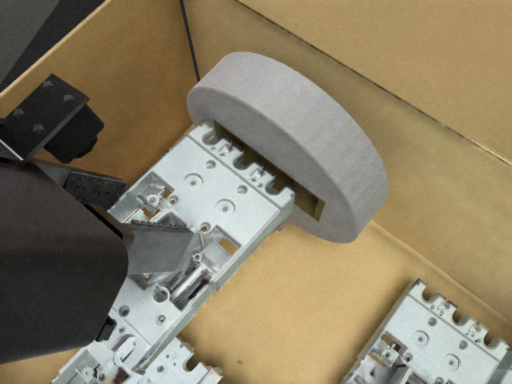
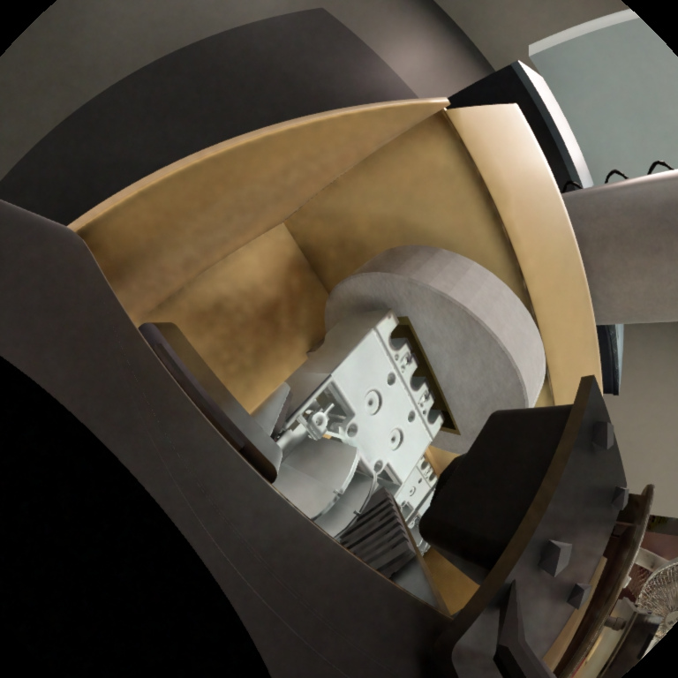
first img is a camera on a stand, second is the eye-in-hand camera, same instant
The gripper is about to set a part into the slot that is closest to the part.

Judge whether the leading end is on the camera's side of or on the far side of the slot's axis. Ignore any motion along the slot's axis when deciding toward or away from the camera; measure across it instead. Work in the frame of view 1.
Far side

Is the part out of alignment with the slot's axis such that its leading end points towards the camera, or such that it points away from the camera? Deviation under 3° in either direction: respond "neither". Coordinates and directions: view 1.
Away

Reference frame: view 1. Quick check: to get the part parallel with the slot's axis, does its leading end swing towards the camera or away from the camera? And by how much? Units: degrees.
6° towards

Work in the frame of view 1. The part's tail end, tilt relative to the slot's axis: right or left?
Left

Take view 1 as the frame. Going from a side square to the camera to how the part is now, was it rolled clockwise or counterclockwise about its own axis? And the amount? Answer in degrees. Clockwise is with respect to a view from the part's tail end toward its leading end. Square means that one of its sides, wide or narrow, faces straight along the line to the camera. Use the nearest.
18° counterclockwise

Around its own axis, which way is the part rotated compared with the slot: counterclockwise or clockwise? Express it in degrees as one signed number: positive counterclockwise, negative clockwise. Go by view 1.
0

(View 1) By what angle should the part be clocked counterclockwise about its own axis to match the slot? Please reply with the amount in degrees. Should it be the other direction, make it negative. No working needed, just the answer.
0

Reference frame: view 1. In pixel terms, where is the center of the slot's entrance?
(267, 171)

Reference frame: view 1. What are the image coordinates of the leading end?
(248, 166)

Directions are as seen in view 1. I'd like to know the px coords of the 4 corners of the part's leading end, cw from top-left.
(203, 118), (297, 191), (291, 212), (206, 145)

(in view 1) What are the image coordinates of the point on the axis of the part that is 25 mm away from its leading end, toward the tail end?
(221, 193)

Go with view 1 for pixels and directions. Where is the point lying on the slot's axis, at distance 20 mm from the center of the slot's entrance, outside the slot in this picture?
(246, 194)

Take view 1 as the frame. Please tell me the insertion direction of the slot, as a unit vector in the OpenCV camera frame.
[0.64, -0.72, 0.26]

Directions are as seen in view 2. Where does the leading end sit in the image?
(397, 370)

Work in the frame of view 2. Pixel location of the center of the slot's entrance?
(412, 380)

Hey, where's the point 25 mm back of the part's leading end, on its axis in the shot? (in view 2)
(373, 402)

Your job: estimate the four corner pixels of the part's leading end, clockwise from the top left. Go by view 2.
(345, 315), (392, 307), (444, 419), (401, 414)

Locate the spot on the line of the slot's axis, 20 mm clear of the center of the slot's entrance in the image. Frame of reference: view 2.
(391, 405)

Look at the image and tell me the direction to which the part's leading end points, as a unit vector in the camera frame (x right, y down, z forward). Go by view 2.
[0.60, -0.59, 0.54]

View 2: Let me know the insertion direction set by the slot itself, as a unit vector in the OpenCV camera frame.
[0.66, -0.60, 0.45]

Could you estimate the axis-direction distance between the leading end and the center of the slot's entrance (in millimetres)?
4.4

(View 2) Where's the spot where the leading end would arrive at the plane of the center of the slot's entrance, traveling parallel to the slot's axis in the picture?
(402, 364)

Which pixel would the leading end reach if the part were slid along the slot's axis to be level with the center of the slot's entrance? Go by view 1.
(252, 161)

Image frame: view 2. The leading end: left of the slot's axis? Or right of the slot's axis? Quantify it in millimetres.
10.1 mm left
